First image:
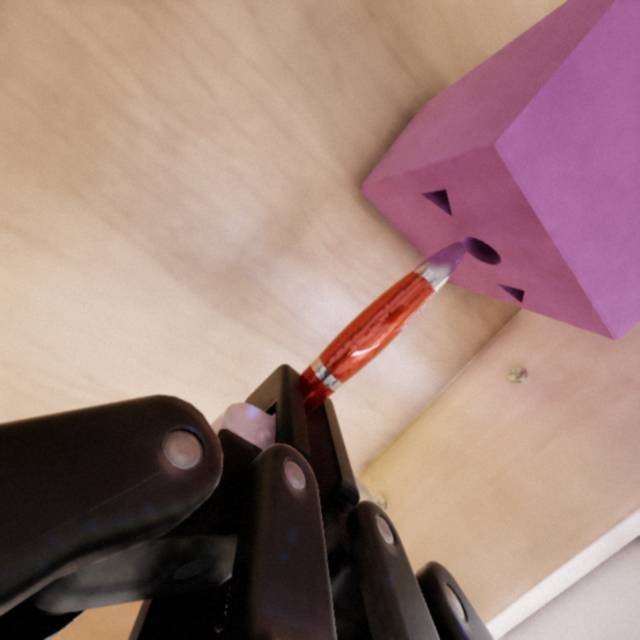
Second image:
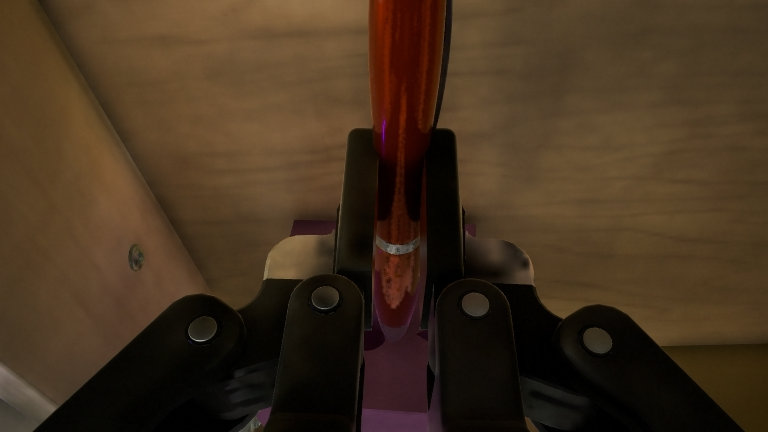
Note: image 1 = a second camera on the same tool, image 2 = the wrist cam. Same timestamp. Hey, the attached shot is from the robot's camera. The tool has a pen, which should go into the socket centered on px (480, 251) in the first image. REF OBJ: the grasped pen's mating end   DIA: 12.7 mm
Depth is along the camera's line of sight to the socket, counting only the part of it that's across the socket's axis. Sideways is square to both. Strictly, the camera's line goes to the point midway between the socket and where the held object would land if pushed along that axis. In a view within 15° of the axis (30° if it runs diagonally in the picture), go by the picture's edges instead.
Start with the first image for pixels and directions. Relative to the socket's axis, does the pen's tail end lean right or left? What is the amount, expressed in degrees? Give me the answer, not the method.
Left, 5°
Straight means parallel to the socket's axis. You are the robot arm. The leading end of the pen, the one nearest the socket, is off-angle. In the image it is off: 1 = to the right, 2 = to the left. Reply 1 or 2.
1
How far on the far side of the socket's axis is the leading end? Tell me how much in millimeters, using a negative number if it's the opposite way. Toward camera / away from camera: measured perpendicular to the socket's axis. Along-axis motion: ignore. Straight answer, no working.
-8.9
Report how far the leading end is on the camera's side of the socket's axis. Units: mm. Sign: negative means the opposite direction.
+8.9
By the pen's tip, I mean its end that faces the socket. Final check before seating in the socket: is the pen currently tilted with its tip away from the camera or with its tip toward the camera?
It is tilted with its tip 4° away from the camera.
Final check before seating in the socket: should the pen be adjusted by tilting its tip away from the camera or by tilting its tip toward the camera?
It should be adjusted by tilting its tip 4° toward the camera.
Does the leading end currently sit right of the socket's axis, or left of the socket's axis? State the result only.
Left
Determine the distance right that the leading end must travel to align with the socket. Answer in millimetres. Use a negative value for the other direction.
+5.0
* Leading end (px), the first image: (461, 245)
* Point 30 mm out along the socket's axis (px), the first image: (415, 322)
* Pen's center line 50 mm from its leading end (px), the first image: (339, 361)
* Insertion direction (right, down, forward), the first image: [0.63, -0.76, -0.17]
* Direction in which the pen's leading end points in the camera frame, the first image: [0.71, -0.70, -0.12]
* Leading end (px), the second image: (393, 337)
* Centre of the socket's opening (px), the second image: (367, 331)
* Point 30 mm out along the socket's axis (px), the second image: (354, 280)
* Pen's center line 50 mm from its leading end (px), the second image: (398, 242)
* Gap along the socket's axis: 5.0 mm
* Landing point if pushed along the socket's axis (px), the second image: (394, 344)
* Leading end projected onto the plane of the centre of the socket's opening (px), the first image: (474, 231)
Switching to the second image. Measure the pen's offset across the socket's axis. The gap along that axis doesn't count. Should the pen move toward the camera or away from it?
away
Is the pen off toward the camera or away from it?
toward
